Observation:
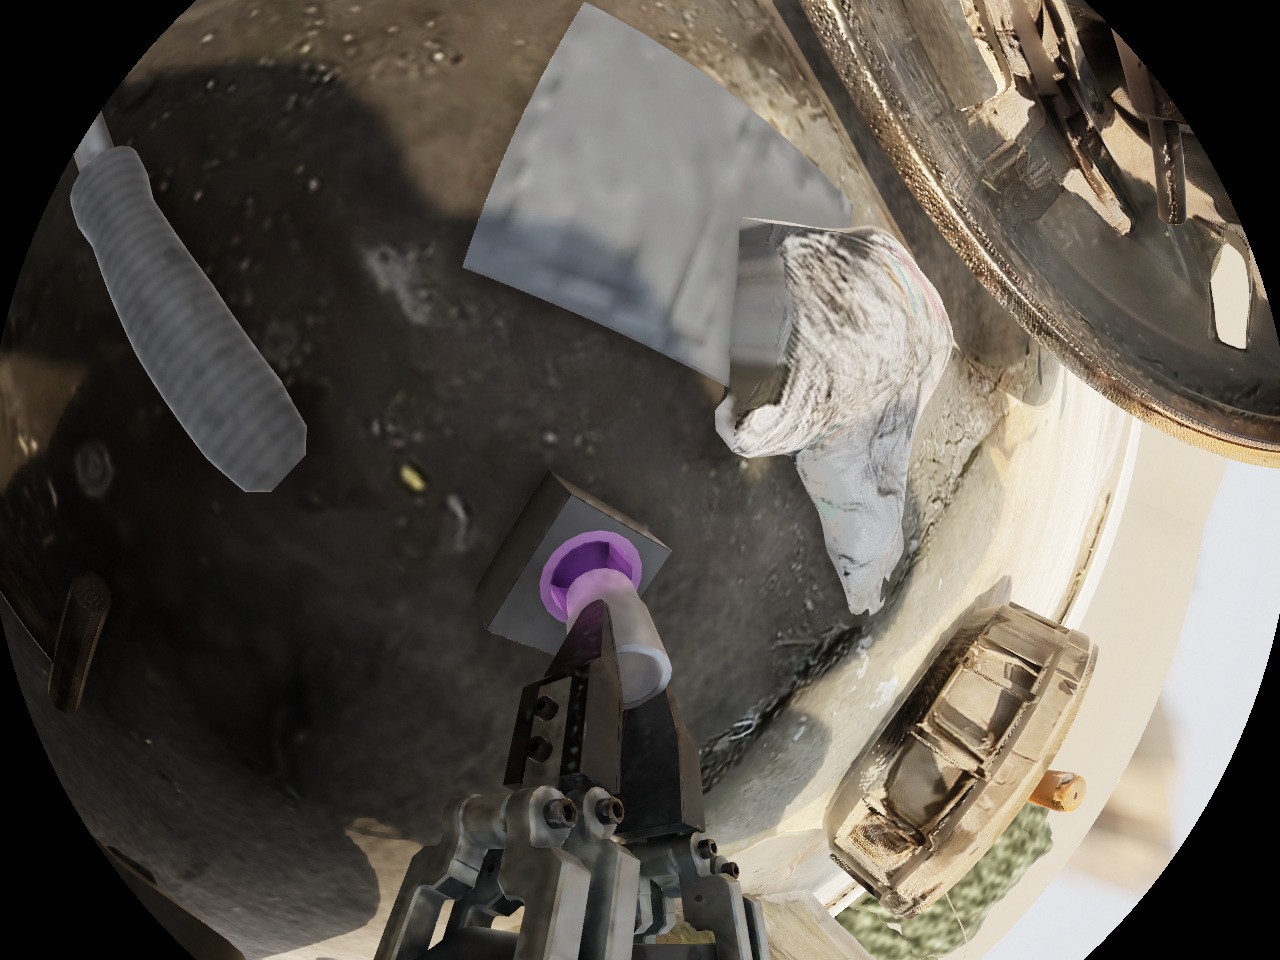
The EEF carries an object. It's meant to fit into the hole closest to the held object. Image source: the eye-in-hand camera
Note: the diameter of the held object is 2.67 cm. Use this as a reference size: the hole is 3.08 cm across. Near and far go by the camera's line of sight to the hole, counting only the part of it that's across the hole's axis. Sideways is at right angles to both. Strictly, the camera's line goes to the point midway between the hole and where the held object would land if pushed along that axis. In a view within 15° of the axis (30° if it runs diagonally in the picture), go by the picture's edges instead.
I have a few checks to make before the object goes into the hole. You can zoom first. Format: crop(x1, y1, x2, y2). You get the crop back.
crop(520, 480, 760, 720)
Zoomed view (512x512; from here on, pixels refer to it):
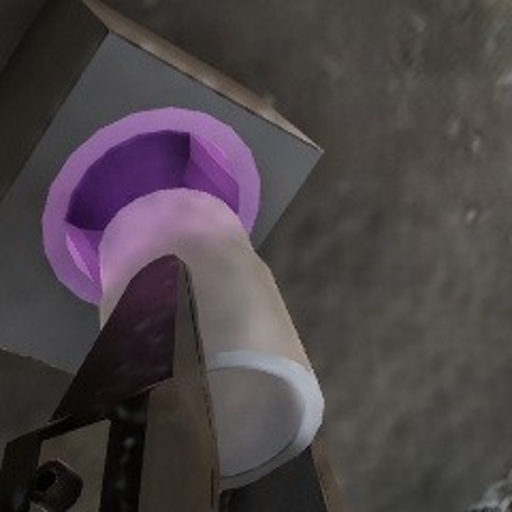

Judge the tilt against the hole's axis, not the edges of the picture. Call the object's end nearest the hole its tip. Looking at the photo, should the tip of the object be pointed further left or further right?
It should be pointed further left.

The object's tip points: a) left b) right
b

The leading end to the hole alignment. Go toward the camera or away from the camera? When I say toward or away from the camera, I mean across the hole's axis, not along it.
toward

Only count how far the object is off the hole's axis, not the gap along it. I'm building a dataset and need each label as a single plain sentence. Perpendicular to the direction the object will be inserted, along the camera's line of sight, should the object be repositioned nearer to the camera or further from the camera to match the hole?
It should be repositioned nearer to the camera.
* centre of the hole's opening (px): (155, 215)
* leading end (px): (172, 250)
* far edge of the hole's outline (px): (197, 273)
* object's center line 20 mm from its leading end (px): (194, 329)
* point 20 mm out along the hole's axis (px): (201, 276)
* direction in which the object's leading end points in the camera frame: [-0.24, -0.36, 0.90]
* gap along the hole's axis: 6.9 mm
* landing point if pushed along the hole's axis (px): (157, 230)
